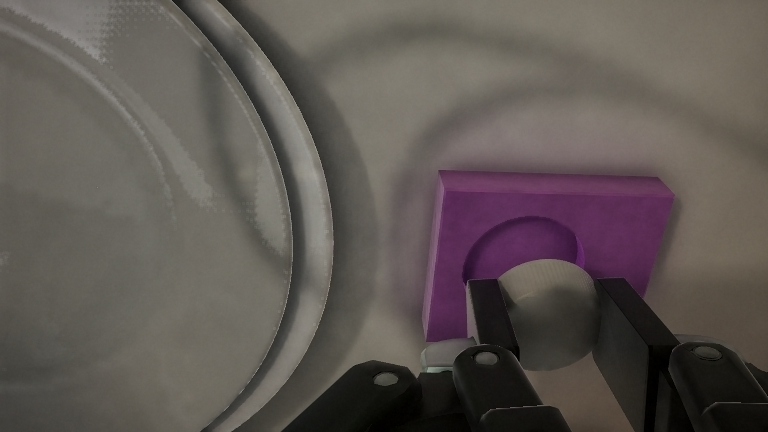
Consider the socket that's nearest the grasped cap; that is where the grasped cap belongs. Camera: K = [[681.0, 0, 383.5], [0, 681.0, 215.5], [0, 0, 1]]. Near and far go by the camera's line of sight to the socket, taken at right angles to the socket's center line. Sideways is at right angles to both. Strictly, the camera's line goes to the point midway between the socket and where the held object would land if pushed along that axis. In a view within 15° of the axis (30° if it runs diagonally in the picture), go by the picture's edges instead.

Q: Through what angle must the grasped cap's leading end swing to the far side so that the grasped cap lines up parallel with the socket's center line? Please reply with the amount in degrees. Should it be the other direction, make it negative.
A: 3
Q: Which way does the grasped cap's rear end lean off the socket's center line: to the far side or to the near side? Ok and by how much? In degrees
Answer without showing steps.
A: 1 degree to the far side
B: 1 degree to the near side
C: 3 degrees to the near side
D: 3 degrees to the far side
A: D
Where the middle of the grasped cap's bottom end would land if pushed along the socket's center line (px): (521, 264)
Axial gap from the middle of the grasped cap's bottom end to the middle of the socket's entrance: 18.6 mm
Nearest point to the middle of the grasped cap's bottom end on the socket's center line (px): (541, 310)
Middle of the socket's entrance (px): (523, 270)
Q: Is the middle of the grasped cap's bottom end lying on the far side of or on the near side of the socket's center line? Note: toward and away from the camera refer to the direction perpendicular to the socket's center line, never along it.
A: Near side
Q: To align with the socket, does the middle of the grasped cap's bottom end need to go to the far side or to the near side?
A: Far side
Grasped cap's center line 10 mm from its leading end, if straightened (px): (550, 330)
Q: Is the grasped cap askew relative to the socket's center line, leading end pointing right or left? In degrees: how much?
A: Right, 3 degrees
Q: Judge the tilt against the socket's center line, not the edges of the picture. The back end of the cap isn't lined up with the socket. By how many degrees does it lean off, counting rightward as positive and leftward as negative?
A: -3°
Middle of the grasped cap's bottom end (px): (539, 305)
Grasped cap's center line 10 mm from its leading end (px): (549, 332)
